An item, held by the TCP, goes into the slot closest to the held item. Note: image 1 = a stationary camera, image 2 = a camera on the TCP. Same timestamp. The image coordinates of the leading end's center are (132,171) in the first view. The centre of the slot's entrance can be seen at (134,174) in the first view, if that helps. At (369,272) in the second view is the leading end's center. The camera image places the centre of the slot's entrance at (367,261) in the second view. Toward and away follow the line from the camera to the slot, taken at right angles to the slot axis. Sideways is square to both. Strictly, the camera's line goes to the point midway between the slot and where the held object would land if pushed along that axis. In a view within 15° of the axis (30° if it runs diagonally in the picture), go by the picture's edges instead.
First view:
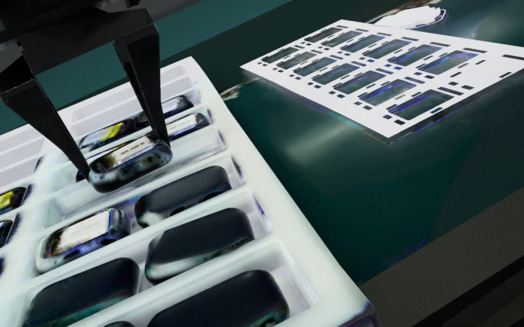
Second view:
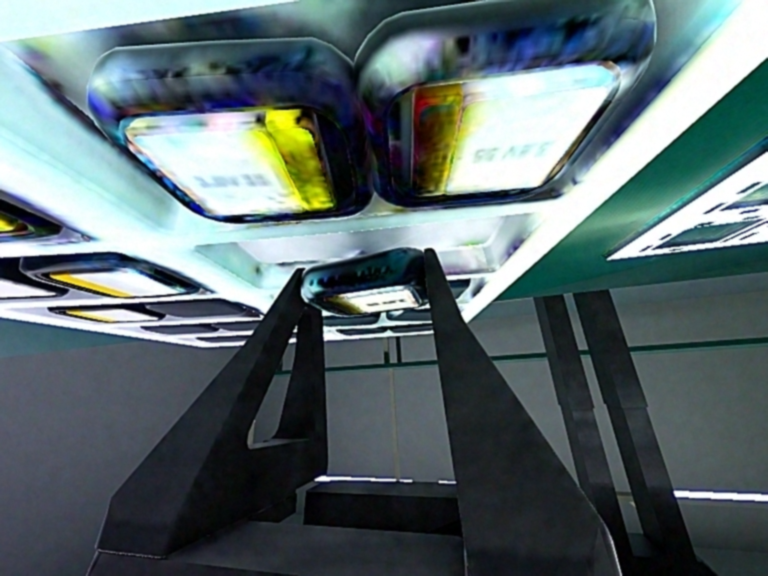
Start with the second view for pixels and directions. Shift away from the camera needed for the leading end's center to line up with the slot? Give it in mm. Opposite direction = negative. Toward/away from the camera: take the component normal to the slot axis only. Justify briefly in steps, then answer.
The second view: leading end at (369,272), slot at (367,261)
The first view: leading end at (132,171), slot at (134,174)
Let g be the gap along the axis, d the offset away from the second view's camera, and s the offset to the right in the second view
s ≈ 0.5 mm
In the second view it looks 4.5 mm out along the axis: 0.91 g + 0.41 d = 4.5
In the first view it looks 1.9 mm out along the axis: 0.94 g - 0.32 d - 0.08 s = 1.9
Solving: g = 3.3 mm, d = 3.6 mm
Final answer: -3.6

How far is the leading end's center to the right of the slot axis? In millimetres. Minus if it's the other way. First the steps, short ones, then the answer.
Leading end at (369,272), slot at (367,261)
Gap along the axis ≈ 3.3 mm
Pushed straight in, it lands at (369,265)
Its miss has a component of 1.1 px to the right
Scale that way ≈ 2.44 px/mm
Offset = 1.1 / 2.44 = 0.5 mm
Final answer: +0.5
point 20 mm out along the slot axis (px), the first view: (121,146)
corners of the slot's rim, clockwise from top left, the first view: (49,198), (214,125), (228,147), (42,230)
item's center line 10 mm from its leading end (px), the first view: (125,157)
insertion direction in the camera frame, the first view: [0.34, 0.85, 0.39]
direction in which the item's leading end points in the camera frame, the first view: [0.34, 0.86, 0.38]
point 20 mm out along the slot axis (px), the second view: (369,309)
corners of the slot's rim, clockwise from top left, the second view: (182,247), (548,211), (497,271), (260,291)
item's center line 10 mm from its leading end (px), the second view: (370,295)
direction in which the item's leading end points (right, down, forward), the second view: [-0.05, -0.94, 0.32]
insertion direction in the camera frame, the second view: [-0.05, -0.95, 0.31]
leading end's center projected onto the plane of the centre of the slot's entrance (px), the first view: (135,176)
